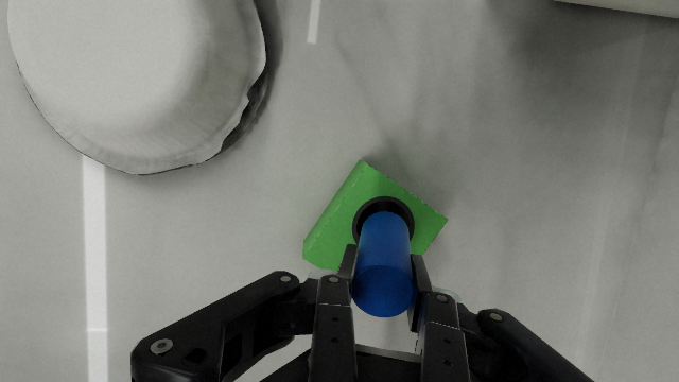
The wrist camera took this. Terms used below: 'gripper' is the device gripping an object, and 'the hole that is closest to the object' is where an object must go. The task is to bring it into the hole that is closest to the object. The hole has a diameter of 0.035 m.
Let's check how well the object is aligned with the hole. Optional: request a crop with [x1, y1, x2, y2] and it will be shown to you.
[320, 170, 480, 330]
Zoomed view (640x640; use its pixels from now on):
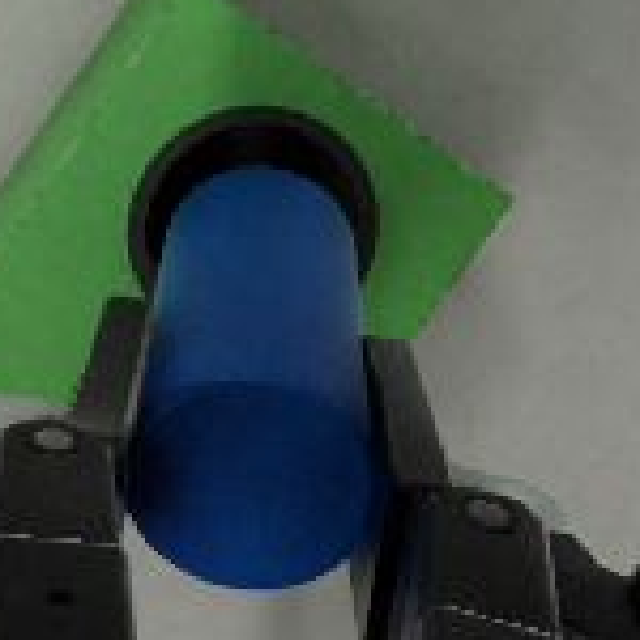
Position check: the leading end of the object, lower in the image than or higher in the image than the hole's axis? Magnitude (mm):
2.1 mm lower
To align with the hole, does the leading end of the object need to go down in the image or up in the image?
Up
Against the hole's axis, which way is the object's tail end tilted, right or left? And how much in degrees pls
14 deg left
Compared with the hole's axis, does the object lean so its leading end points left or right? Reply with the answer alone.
Right
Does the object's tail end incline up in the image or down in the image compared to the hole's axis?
Down
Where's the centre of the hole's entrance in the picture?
(253,229)
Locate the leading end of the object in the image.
(259,250)
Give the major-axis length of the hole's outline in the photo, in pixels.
218
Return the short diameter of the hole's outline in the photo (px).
204
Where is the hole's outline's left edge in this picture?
(145,232)
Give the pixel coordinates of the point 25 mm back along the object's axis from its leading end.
(255,330)
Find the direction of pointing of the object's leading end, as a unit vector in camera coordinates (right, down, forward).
[0.15, -0.33, 0.93]
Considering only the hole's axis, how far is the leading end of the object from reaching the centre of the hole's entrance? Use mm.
4.3 mm
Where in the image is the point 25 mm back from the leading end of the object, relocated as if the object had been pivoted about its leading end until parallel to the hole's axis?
(299,304)
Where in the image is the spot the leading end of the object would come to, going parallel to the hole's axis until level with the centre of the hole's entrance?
(253,242)
